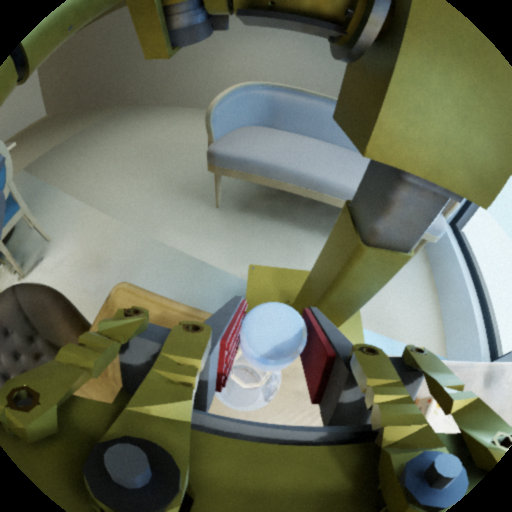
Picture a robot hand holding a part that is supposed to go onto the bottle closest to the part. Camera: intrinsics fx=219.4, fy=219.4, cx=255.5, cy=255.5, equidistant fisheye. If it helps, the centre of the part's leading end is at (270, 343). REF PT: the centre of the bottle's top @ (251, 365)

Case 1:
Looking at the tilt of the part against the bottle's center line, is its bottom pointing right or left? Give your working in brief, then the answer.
Bottom at (270, 343)
20 mm back along its center line: (273, 333)
If it were straight, that would be at (277, 332)
The difference has a component of 3.6 px left
At about 2.14 px/mm, that's 3.6 / 2.14 = 1.7 mm
Its back end leans asin(1.7 / 20) = 5° that way, so its bottom points right
Final answer: Right
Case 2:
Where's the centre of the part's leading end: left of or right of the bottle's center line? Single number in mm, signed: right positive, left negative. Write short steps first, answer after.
Bottom at (270, 343), bottle at (251, 365)
Gap along the axis ≈ 16.9 mm
Pushed straight on, it lands at (265, 350)
Its miss has a component of 14.0 px right
Scale that way ≈ 1.66 px/mm
Offset = 14.0 / 1.66 = 8.4 mm
Final answer: 8.4
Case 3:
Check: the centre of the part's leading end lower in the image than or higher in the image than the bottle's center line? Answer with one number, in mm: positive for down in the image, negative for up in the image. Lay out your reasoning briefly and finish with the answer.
Bottom at (270, 343), bottle at (251, 365)
Gap along the axis ≈ 16.9 mm
Pushed straight on, it lands at (265, 350)
Its miss has a component of 15.2 px up in the image
Scale that way ≈ 1.58 px/mm
Offset = 15.2 / 1.58 = 9.6 mm
Final answer: -9.6
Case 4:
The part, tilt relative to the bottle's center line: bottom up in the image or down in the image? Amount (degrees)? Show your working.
Bottom at (270, 343)
20 mm back along its center line: (273, 333)
If it were straight, that would be at (277, 332)
The difference has a component of 0.8 px down in the image
At about 2.04 px/mm, that's 0.8 / 2.04 = 0.4 mm
Its back end leans asin(0.4 / 20) = 1° that way, so its bottom points up in the image
Final answer: Up, 1°
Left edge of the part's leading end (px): (240, 343)
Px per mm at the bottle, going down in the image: 1.6
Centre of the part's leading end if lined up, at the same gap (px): (254, 360)
